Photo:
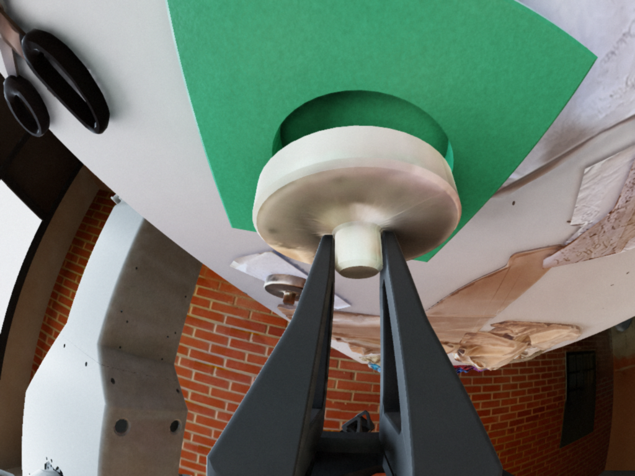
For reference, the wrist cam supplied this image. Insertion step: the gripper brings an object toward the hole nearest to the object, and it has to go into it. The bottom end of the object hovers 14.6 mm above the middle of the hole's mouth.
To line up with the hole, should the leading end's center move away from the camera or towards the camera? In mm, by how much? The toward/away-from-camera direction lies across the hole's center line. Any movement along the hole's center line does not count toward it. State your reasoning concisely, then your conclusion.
Leading end at [356, 198], hole at [361, 169]
Gap along the axis ≈ 14.6 mm
Pushed straight in, it lands at [359, 168]
Its miss has a component of 0.4 px towards the camera
Scale that way ≈ 1.76 px/mm
Offset = 0.4 / 1.76 = 0.2 mm
Final answer: Away, 0.2 mm

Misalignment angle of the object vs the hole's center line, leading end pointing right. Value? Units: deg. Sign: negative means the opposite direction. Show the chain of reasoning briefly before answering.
Leading end at [356, 198]
20 mm back along its center line: [358, 250]
If it were straight, that would be at [350, 249]
The difference has a component of 7.6 px right
At about 3.14 px/mm, that's 7.6 / 3.14 = 2.4 mm
Its tail end leans asin(2.4 / 20) = 7° that way, so its leading end points left
Final answer: -7

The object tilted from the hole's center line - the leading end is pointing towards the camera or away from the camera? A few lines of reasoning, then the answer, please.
If it were straight, the object would be seen about 53° from end-on
It's seen about 55° from end-on
Its tail end leans 55 - 53 = 2° away from the camera, so its leading end points towards the camera
Final answer: Towards
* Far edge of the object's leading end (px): [351, 241]
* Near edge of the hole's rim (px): [367, 90]
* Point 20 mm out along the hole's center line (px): [357, 211]
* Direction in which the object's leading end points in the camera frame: [0.03, -0.89, 0.45]
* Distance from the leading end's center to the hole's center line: 1.1 mm
